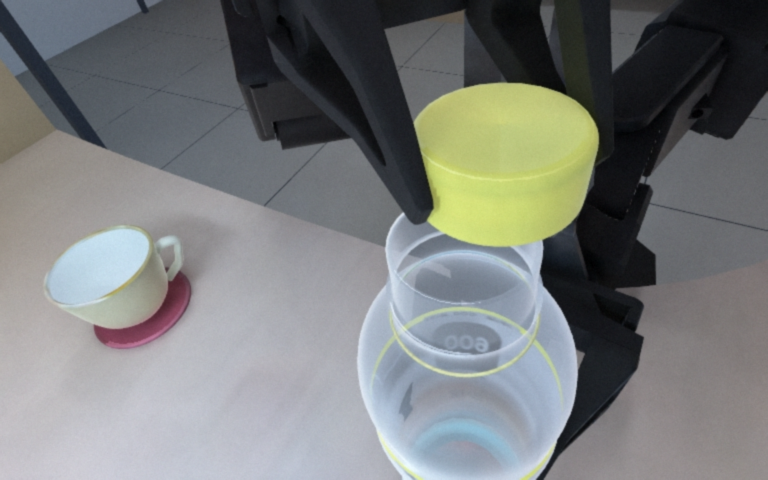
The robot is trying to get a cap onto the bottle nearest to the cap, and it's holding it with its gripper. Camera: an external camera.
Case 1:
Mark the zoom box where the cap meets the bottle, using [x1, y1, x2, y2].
[300, 40, 640, 380]
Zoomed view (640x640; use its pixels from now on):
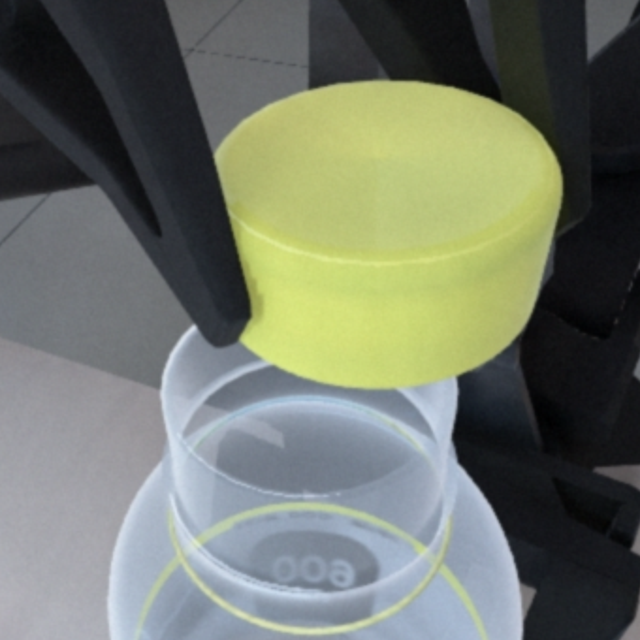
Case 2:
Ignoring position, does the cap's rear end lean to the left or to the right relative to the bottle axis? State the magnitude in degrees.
0 degrees
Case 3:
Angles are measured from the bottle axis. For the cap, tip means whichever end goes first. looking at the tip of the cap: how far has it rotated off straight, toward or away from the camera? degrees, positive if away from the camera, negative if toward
-2°
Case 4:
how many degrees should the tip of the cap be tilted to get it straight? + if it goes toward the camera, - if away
-2°
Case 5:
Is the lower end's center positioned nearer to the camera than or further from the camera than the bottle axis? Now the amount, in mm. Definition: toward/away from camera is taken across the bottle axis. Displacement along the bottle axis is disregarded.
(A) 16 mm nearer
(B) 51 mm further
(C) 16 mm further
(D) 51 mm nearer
C
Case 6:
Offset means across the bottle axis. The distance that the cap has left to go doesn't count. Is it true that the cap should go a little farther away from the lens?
No
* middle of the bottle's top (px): [305, 380]
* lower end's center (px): [367, 277]
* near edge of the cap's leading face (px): [366, 391]
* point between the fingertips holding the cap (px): [397, 284]
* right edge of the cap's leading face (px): [534, 280]
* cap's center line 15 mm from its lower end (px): [374, 181]
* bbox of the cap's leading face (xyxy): [214, 189, 534, 391]
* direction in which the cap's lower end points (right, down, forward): [0.12, 0.69, 0.71]
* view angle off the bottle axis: 42 degrees
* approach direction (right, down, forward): [0.13, 0.67, 0.73]
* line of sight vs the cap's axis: 50 degrees
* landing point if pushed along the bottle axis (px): [366, 297]
